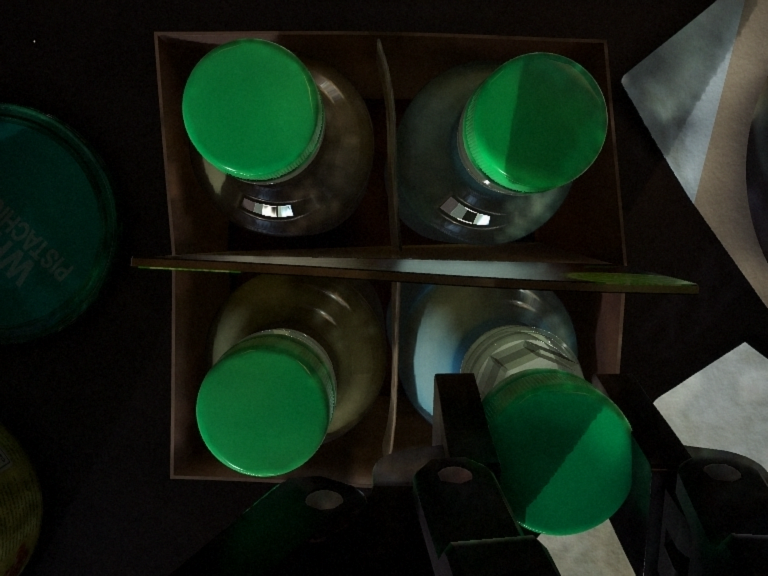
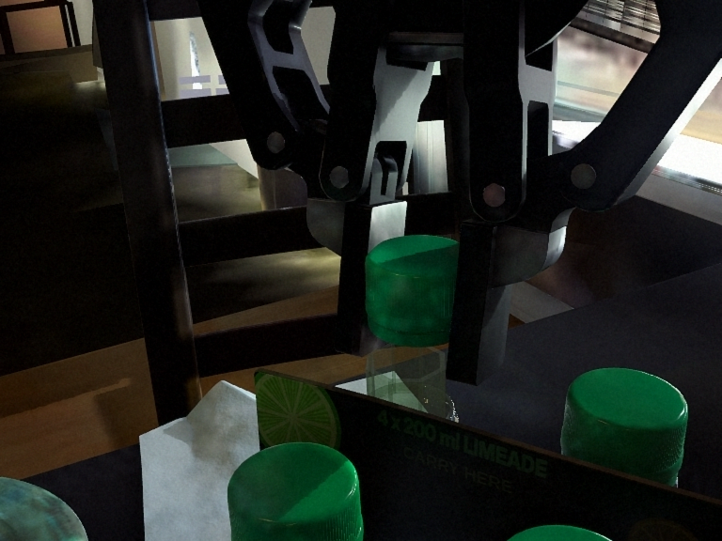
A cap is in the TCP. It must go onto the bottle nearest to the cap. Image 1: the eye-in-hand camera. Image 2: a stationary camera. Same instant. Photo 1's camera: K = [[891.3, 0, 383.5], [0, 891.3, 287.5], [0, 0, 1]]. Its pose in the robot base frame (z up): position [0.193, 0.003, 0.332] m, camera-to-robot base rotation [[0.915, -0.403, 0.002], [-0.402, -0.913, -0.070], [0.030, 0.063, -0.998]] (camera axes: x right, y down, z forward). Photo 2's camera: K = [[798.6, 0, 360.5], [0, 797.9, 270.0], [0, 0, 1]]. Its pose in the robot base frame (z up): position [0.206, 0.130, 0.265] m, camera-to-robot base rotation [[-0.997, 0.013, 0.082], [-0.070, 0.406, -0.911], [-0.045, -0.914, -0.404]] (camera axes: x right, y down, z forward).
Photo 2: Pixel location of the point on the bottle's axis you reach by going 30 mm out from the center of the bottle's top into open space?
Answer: [402, 248]

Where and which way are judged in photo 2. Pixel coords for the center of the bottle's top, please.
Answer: [405, 361]

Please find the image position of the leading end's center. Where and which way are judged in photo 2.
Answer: [419, 322]

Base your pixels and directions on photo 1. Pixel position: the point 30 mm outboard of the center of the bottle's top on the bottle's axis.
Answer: [579, 440]

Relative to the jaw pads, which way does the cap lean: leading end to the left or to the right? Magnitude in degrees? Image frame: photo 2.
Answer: 0 degrees

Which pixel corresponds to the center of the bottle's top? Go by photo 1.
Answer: [540, 403]

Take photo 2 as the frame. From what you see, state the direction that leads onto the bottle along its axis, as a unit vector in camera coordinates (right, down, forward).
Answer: [0.04, 0.91, 0.40]

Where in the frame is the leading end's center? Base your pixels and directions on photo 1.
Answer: [540, 436]

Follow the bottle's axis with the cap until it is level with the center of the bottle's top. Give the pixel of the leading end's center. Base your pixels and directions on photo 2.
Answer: [419, 354]

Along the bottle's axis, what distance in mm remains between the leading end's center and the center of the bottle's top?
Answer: 9 mm

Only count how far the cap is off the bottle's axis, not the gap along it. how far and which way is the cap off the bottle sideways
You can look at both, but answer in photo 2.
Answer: 3 mm right

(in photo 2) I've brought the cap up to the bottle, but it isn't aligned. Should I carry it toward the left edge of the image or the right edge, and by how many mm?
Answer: The left edge, 3 mm

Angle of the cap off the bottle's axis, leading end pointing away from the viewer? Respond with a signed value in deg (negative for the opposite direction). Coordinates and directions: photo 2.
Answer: +1

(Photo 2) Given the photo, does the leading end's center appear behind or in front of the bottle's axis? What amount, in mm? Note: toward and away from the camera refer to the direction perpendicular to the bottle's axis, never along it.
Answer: 3 mm behind

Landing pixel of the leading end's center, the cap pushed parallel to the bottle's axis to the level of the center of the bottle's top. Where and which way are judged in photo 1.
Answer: [530, 425]

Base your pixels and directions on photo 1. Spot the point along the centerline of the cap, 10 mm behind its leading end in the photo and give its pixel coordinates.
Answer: [551, 449]
